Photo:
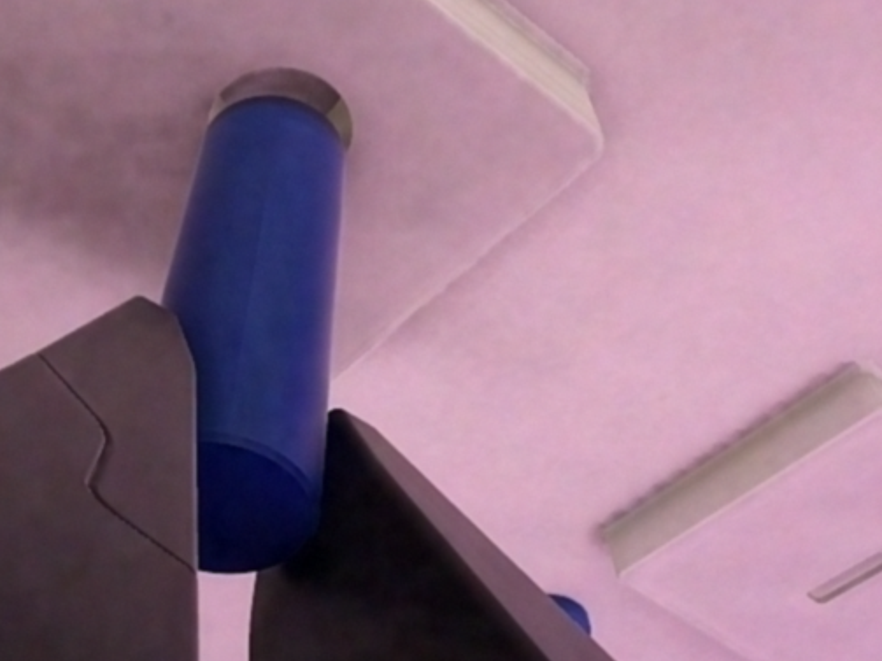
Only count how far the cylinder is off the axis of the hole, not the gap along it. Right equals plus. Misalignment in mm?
-0.6 mm
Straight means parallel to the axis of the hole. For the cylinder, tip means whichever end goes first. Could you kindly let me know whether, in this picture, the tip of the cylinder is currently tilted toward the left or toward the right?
The tip is tilted toward the right.
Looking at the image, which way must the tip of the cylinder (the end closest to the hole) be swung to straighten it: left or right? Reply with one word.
left
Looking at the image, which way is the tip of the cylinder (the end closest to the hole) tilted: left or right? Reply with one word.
right
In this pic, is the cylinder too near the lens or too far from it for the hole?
Too near
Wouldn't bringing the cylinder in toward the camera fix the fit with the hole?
No
